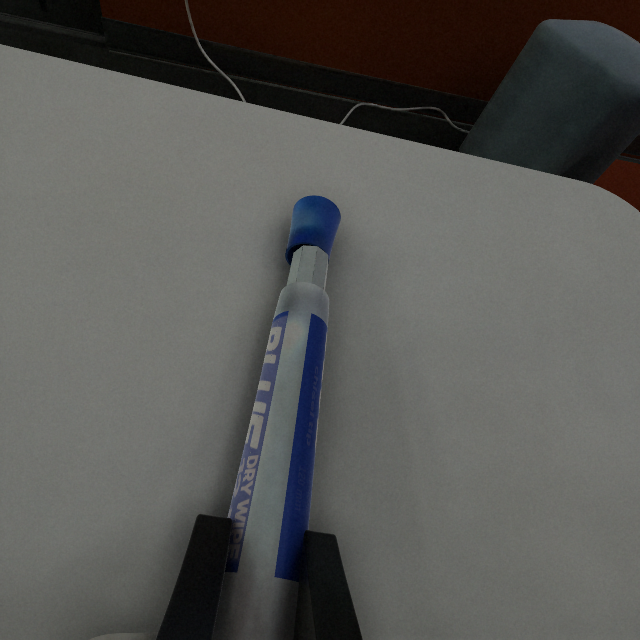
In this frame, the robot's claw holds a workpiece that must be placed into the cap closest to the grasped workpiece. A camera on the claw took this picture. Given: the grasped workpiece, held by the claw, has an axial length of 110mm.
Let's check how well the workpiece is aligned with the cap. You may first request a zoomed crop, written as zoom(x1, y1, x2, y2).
zoom(220, 210, 390, 380)
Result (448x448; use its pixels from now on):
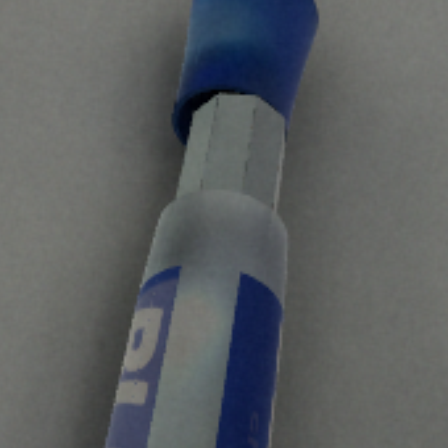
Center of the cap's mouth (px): [229, 128]
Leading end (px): [239, 129]
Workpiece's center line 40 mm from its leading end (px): [198, 378]
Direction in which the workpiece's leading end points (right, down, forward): [0.10, -0.78, 0.62]
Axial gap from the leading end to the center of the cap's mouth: 1.1 mm
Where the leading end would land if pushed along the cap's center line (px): [241, 123]
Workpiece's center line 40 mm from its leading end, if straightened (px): [182, 389]
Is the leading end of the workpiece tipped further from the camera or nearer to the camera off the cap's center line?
Further
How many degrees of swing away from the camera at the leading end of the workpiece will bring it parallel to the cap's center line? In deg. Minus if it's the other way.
-4
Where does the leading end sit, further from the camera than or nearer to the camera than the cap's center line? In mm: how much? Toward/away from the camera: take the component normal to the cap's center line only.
Nearer, 1.5 mm
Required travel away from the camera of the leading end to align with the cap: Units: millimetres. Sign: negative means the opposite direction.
1.5
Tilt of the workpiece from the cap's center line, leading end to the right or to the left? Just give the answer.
Left
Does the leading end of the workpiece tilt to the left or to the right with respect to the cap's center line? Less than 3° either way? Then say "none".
none
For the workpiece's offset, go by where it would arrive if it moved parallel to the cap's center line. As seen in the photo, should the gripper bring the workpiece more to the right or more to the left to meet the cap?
It should bring it more to the left.
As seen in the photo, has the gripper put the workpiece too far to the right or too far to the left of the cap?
It has put it too far to the right.
